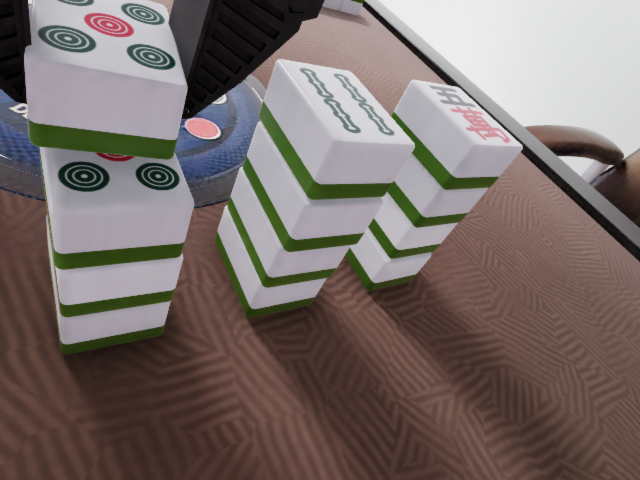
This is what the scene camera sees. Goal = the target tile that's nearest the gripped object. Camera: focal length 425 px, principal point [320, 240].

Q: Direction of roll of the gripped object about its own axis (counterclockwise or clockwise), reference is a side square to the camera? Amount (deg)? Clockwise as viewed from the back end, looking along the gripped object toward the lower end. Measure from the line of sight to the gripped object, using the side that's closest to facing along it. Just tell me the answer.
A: 4° counterclockwise
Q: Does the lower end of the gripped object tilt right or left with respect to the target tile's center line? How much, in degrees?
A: 1° left
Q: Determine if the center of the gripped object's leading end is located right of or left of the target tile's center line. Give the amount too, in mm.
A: 4 mm left
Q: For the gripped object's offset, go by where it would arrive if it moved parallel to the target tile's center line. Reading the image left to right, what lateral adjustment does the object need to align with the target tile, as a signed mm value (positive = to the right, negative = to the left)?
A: +4 mm
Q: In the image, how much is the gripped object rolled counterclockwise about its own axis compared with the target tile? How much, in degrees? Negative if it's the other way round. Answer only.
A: -7
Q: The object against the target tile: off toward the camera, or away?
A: away
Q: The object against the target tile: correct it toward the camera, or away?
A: toward the camera
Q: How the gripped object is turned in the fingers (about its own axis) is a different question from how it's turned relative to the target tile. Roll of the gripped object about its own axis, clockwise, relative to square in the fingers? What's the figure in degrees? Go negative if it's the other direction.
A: 5
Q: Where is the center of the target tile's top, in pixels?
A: [114, 147]
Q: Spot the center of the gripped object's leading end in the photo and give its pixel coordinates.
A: [103, 104]
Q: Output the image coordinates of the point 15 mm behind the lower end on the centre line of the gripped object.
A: [106, 59]
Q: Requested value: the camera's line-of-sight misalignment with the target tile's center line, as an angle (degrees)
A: 53
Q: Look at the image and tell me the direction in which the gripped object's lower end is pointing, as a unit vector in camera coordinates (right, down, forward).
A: [-0.39, 0.66, 0.65]
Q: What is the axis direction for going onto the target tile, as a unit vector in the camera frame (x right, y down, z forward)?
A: [-0.37, 0.67, 0.65]
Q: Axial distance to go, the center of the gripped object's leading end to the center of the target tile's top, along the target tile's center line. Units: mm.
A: 4 mm
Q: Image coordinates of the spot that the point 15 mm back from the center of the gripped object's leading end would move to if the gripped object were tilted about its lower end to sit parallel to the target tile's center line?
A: [106, 58]
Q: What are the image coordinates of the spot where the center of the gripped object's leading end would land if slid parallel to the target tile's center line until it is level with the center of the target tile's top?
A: [103, 115]
